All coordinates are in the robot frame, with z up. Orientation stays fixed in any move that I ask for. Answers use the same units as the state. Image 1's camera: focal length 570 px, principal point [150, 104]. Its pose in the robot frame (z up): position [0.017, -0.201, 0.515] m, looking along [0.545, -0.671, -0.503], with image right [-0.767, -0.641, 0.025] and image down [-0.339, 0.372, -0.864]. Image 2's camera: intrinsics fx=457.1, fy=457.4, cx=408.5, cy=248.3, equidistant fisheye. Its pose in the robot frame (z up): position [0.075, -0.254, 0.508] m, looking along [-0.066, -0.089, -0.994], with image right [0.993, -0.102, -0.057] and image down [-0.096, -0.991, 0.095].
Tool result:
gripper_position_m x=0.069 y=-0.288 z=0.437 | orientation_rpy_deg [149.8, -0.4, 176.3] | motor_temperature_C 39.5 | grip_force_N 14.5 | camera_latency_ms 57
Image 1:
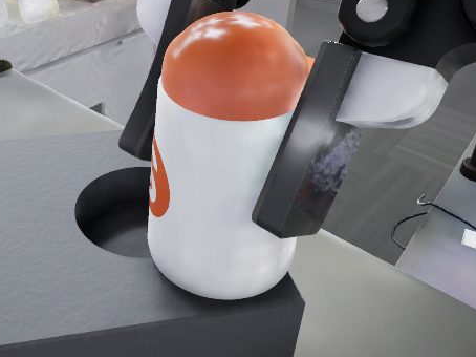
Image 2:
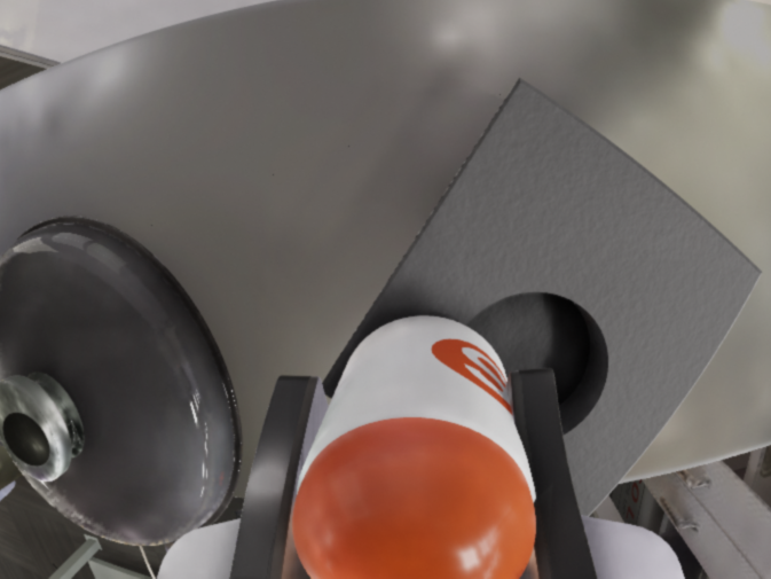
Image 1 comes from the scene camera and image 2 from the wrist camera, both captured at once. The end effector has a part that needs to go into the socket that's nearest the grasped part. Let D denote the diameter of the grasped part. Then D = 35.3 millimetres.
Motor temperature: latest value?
39.5 C
